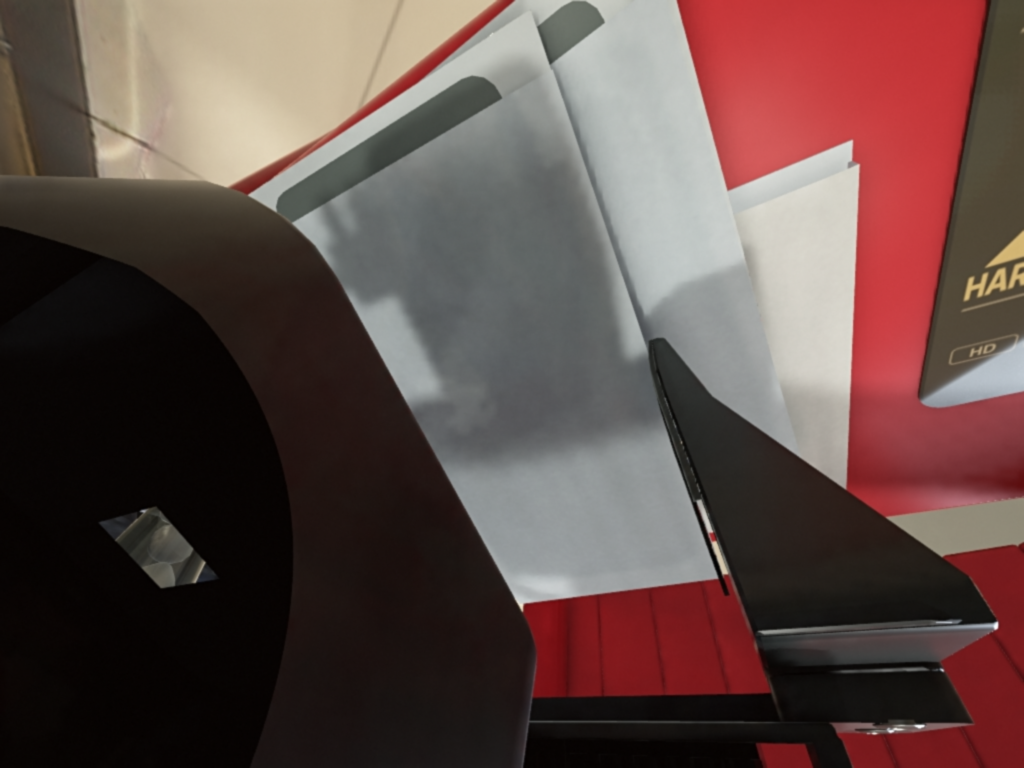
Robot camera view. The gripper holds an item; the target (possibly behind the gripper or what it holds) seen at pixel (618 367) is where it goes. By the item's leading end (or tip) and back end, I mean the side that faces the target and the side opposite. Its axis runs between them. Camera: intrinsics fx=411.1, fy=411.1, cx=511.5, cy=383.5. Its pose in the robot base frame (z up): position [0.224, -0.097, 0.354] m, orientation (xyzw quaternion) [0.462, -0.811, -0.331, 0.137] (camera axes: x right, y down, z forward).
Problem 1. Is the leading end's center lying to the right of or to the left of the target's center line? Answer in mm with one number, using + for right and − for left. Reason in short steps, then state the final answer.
Leading end at (524, 426), target at (618, 367)
Gap along the axis ≈ 19.0 mm
Pushed straight on, it lands at (527, 386)
Its miss has a component of 92.0 px left
Scale that way ≈ 3.01 px/mm
Offset = 92.0 / 3.01 = 30.6 mm
So: -30.6
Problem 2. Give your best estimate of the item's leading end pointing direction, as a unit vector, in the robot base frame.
[-0.16, 0.04, -0.99]
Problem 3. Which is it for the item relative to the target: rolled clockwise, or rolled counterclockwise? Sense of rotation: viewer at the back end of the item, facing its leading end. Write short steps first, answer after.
Across its leading end, its midline runs from (415, 458) to (659, 388)
Matched to the target, that would run from (422, 467) to (654, 375)
So it's rolled about 6° clockwise
So: Clockwise
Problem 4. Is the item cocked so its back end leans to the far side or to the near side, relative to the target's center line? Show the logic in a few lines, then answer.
If it were straight, the item would be seen about 48° from end-on
It's seen about 39° from end-on
Its back end leans 48 - 39 = 9° to the near side, so its leading end points to the far side
So: Near side
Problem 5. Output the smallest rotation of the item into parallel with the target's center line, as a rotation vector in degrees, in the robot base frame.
[-2, -9, 0]
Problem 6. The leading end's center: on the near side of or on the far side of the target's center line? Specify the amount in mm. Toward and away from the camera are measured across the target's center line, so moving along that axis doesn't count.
Far side, 6.8 mm
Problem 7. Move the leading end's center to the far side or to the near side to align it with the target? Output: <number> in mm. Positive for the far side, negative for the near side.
-6.8
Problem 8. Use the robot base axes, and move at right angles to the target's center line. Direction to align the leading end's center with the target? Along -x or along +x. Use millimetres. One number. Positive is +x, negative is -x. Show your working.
Move right ≈ 30.6 mm, along [-0.43, -0.90, 0.00]
Move to the far side ≈ -6.8 mm, along [-0.90, 0.43, 0.00]
x: 30.6 × -0.43 + -6.8 × -0.9 = -7.0 mm
So: -7.0
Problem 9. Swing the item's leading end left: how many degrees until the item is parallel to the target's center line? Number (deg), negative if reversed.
2
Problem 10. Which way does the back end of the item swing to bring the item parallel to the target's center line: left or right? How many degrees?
Right, 2 degrees
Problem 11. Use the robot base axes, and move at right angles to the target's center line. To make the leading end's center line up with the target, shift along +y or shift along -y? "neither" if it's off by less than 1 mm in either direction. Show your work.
Move right ≈ 30.6 mm, along [-0.43, -0.90, 0.00]
Move to the far side ≈ -6.8 mm, along [-0.90, 0.43, 0.00]
y: 30.6 × -0.9 + -6.8 × 0.43 = -30.5 mm
So: -y
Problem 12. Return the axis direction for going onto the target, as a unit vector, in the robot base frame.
[0.00, 0.00, -1.00]
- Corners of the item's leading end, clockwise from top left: (230, 207), (530, 9), (723, 575), (521, 601)
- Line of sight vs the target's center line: 40 degrees
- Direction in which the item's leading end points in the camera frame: [0.14, -0.53, 0.84]
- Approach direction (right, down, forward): [0.08, -0.66, 0.74]
